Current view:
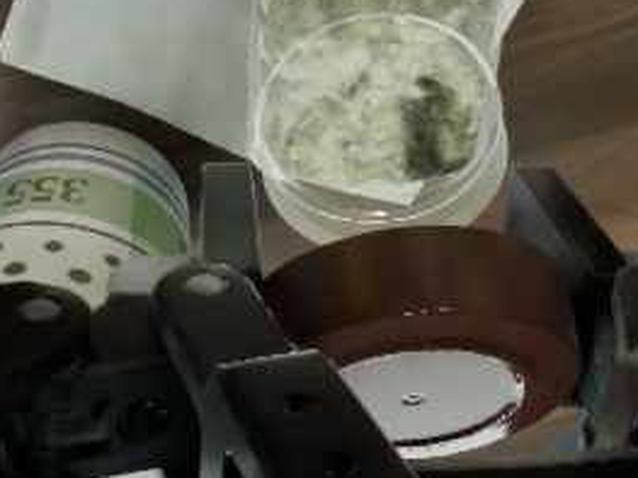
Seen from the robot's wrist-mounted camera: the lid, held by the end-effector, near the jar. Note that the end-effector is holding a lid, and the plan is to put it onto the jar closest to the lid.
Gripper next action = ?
Swing the lid's rear end 15° to the near side, pivoting on its leading end. Shift the lid 7 mm to the near side. Then guide it straight on.
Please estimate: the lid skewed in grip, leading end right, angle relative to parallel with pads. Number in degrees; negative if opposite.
+1
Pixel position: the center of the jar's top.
(385, 162)
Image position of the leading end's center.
(405, 317)
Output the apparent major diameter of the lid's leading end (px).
328
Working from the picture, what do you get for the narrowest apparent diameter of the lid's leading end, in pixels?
162
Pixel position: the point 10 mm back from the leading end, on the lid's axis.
(412, 382)
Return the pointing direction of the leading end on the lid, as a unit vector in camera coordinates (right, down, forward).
[0.02, -0.72, 0.69]
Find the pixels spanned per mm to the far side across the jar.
5.3
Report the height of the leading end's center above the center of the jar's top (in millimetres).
26
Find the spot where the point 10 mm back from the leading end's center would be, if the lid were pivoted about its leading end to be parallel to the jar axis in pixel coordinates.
(413, 370)
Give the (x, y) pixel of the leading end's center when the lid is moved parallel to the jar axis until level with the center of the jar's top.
(388, 198)
